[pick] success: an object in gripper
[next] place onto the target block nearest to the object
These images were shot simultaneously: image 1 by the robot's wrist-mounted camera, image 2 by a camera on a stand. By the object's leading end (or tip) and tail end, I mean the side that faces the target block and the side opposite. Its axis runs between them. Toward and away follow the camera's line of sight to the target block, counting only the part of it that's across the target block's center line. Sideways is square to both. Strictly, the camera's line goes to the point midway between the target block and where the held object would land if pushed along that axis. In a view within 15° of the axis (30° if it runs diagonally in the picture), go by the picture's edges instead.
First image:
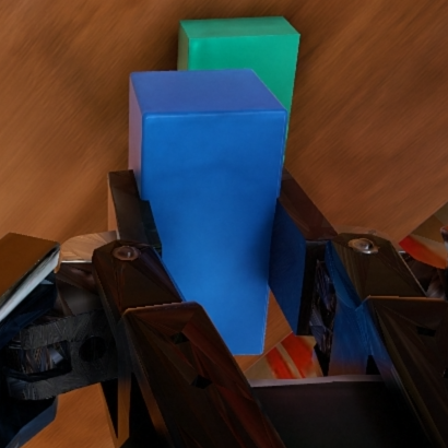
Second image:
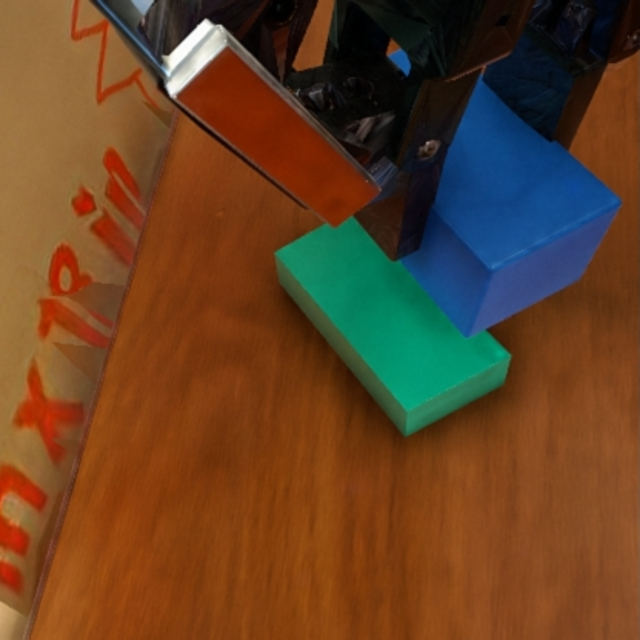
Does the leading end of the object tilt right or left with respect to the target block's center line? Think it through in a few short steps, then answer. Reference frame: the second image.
Leading end at [440, 220]
20 mm back along its center line: [453, 168]
If it were straight, that would be at [447, 163]
The difference has a component of 7.0 px right
At about 4.97 px/mm, that's 7.0 / 4.97 = 1.4 mm
Its tail end leans asin(1.4 / 20) = 4° that way, so its leading end points left
So: left

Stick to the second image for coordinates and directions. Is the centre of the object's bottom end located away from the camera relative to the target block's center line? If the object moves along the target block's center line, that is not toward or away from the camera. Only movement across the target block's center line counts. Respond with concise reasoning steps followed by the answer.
The second image: leading end at [440, 220], target block at [382, 299]
The first image: leading end at [185, 183], target block at [235, 142]
Let g be the gap along the axis, d the offset away from the second image's camera, and s the offset to the right in the second image
s ≈ 12.2 mm
In the second image it looks 19.0 mm out along the axis: 0.56 g + 0.82 d - 0.04 s = 19.0
In the first image it looks -15.4 mm across the axis (right is positive): -0.91 d - 0.42 s = -15.4
Solving: g = 18.3 mm, d = 11.3 mm
So: yes

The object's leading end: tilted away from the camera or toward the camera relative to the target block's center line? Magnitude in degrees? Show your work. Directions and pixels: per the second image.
Leading end at [440, 220]
20 mm back along its center line: [453, 168]
If it were straight, that would be at [447, 163]
The difference has a component of 5.0 px toward the camera
At about 3.39 px/mm, that's 5.0 / 3.39 = 1.5 mm
Its tail end leans asin(1.5 / 20) = 4° that way, so its leading end points away from the camera
So: away, 4°

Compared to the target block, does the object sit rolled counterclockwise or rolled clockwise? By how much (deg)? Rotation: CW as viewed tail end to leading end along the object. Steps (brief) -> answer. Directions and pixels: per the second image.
Across its leading end, its midline runs from [369, 143] to [523, 310]
Matched to the target block, that would run from [368, 144] to [525, 310]
So it's rolled about 1° clockwise
So: clockwise, 1°
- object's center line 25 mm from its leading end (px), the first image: [205, 233]
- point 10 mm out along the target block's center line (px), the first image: [244, 160]
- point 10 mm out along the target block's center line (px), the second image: [383, 276]
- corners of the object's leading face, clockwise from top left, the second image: [320, 169], [419, 116], [582, 280], [465, 341]
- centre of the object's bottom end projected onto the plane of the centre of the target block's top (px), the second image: [435, 264]
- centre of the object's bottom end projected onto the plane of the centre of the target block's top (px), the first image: [173, 149]
